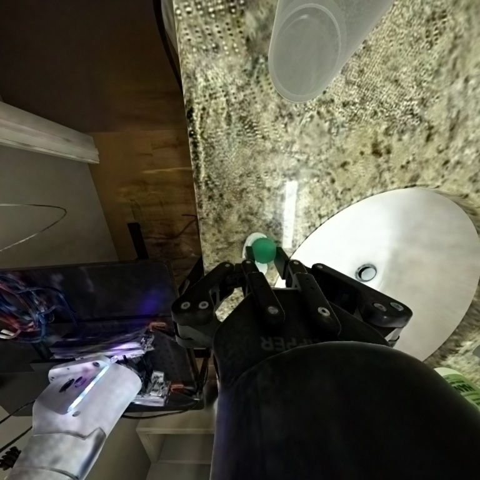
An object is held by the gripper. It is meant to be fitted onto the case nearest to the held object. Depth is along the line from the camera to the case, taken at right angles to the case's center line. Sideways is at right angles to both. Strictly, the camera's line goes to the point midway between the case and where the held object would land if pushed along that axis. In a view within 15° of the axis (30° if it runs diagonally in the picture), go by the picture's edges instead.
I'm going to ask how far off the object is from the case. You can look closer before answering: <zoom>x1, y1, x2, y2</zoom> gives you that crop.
<zoom>220, 210, 320, 310</zoom>
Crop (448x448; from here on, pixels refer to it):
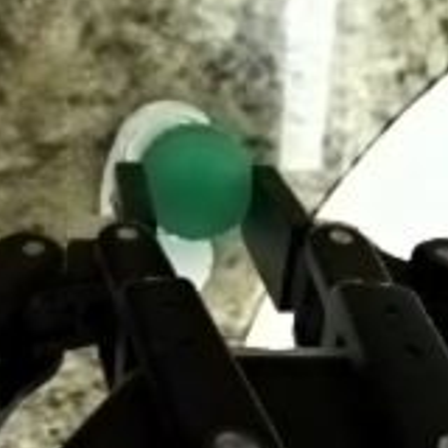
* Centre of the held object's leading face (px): (192, 178)
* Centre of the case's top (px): (169, 160)
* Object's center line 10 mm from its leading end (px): (197, 189)
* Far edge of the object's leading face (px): (210, 231)
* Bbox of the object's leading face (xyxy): [133, 121, 251, 234]
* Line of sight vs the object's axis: 17 degrees
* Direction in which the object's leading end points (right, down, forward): [0.04, -0.21, 0.98]
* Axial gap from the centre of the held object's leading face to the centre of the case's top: 5.8 mm
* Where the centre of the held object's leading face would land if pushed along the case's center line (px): (189, 171)
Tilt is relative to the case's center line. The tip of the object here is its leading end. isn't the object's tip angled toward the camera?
no
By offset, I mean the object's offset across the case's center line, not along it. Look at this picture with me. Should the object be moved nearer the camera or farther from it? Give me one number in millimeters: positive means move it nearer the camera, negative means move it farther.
+5.2 mm
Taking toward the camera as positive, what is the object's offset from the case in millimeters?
-5.2 mm
